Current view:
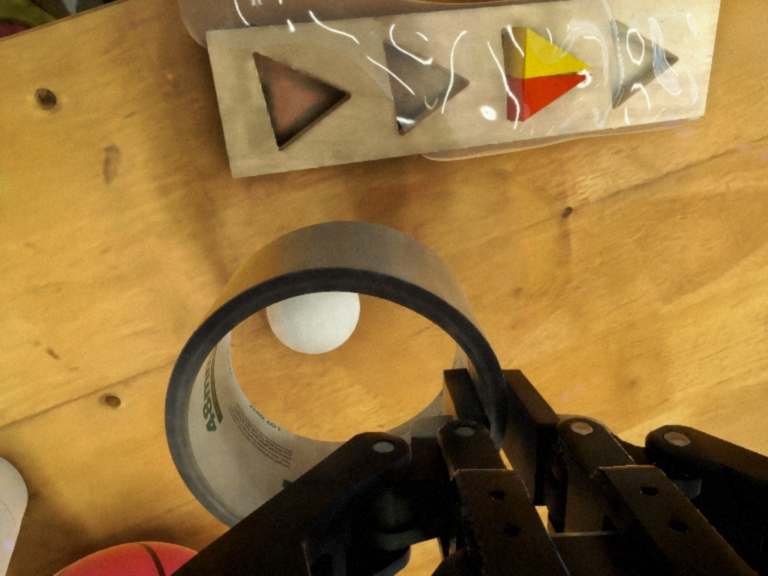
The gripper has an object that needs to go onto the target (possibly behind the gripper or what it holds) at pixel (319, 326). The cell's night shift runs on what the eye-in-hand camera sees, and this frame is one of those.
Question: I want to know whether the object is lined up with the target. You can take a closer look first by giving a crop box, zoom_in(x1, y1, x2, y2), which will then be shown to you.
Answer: zoom_in(50, 100, 450, 500)
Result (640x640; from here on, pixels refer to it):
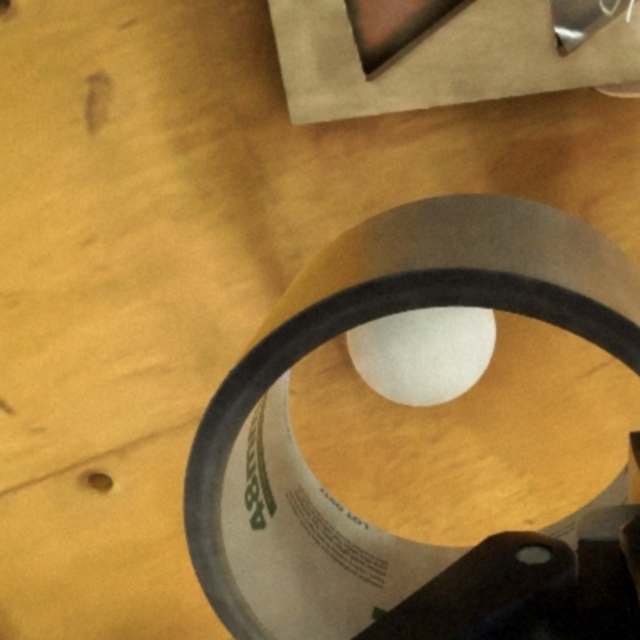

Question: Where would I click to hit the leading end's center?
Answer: (466, 393)

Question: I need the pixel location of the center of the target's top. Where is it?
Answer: (431, 363)

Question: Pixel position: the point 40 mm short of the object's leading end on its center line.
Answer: (456, 494)

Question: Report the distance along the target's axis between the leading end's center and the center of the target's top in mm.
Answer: 32.1 mm

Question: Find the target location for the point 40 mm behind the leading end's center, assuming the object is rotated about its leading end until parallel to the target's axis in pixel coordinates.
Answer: (504, 498)

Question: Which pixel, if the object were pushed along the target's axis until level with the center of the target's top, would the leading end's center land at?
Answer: (445, 333)

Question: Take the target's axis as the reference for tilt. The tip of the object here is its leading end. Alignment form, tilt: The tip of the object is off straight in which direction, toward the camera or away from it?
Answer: The tip is off straight by 5° away from the camera.

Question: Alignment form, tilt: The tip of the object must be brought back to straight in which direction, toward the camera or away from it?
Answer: The tip must be brought back 5° toward the camera.

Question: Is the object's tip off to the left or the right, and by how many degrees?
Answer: The right, 11°

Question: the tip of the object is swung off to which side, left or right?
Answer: right

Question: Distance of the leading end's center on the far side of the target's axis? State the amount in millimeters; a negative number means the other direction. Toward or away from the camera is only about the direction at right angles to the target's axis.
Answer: -6.5
